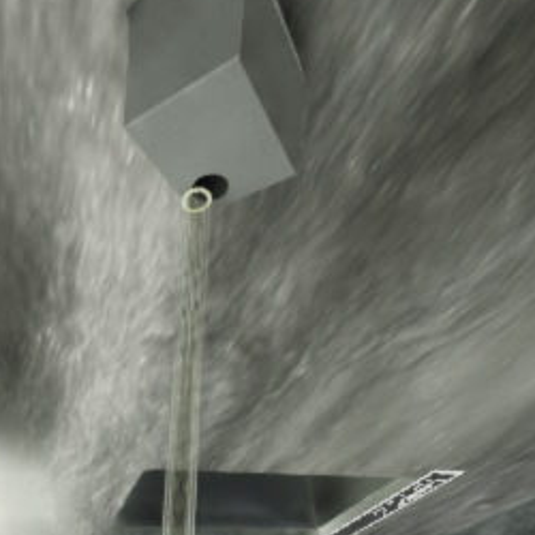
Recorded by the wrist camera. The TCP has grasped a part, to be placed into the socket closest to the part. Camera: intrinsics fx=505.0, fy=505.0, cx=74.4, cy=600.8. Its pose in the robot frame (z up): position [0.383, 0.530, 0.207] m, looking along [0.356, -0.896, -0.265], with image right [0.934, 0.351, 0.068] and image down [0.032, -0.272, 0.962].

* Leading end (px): [196, 199]
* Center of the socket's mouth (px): [210, 188]
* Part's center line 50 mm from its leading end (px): [188, 340]
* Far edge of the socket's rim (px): [208, 201]
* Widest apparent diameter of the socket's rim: 38 px
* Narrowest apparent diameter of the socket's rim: 26 px
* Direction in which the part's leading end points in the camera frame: [0.06, -1.00, 0.05]
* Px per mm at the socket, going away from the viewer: 2.2
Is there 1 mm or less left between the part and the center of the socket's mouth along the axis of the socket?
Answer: Yes
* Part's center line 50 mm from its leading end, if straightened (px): [185, 348]
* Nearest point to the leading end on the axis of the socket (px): [209, 190]
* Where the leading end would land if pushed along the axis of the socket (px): [196, 197]
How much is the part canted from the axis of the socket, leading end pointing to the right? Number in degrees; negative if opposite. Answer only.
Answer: -1
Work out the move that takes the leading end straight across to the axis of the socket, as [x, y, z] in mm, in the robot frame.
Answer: [1.5, 5.2, 2.0]
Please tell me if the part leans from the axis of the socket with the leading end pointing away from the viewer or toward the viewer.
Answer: Away
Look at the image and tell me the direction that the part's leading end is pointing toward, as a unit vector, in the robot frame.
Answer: [0.05, 0.25, -0.97]
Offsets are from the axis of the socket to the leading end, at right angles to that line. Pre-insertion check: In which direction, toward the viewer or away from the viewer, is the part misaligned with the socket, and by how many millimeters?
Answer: Away from the viewer, 4 mm
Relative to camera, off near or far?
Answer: Far
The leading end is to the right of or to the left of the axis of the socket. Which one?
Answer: Left
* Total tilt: 7°
